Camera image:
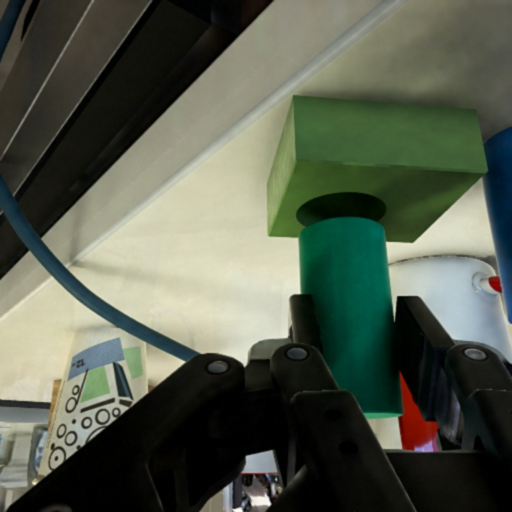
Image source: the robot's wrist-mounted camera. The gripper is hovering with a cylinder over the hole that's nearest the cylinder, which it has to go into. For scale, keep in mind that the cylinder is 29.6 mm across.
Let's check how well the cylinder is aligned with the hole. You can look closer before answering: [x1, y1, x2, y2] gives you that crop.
[160, 110, 450, 400]
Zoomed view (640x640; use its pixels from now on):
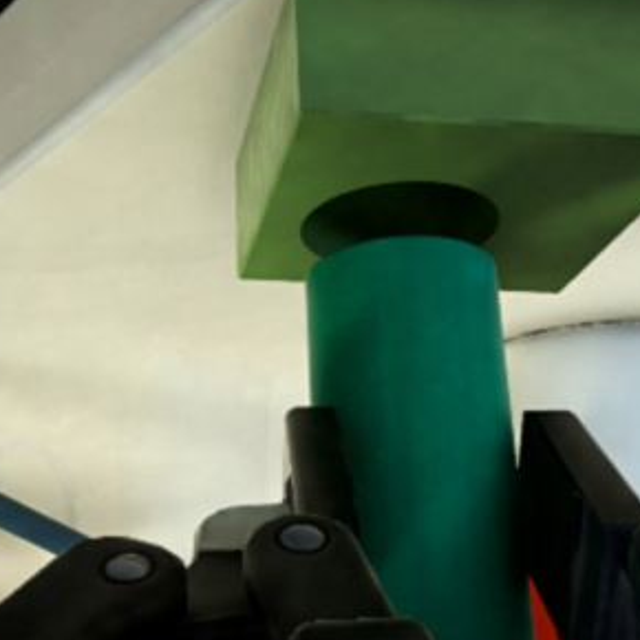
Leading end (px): x=399, y=273
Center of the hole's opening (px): x=398, y=228
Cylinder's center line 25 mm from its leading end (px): x=410, y=427
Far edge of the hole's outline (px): x=401, y=268
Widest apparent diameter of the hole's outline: 200 px
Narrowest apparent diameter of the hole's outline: 86 px
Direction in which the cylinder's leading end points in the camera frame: [-0.01, -0.93, 0.36]
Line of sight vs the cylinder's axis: 67.1°
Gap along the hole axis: 5.4 mm
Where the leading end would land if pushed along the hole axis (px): x=396, y=242

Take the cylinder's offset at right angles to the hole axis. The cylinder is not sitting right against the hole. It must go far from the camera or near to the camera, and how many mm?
Near to the camera, by 5.1 mm.

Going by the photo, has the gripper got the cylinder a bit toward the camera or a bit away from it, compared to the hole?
A bit away from the camera, 5.1 mm.

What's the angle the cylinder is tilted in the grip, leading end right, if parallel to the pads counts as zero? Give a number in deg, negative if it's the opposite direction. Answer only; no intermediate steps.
-0.5
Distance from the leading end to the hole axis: 5.1 mm
